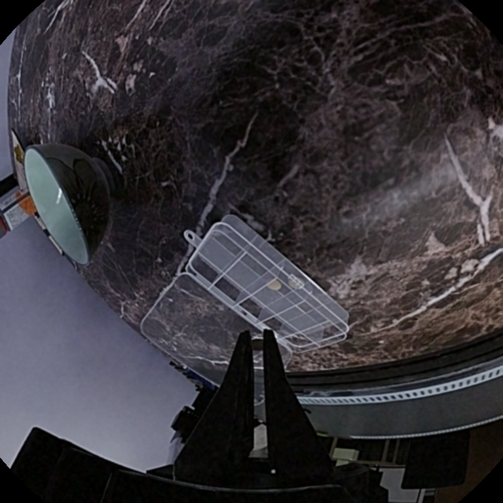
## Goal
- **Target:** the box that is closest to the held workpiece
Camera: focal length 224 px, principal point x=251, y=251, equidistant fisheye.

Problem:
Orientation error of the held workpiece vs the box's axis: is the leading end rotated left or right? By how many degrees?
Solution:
22 deg left
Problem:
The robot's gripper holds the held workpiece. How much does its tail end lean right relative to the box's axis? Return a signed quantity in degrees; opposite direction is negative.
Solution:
22
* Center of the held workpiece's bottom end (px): x=258, y=340
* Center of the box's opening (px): x=277, y=297
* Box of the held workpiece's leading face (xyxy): [248, 336, 268, 344]
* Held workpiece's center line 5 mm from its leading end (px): x=258, y=348
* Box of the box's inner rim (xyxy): [251, 278, 304, 314]
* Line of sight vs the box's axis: 52 deg
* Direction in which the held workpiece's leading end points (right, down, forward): [0.00, -0.68, 0.73]
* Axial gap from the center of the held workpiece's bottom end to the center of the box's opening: 35.1 mm
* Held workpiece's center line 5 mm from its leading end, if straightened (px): x=255, y=347
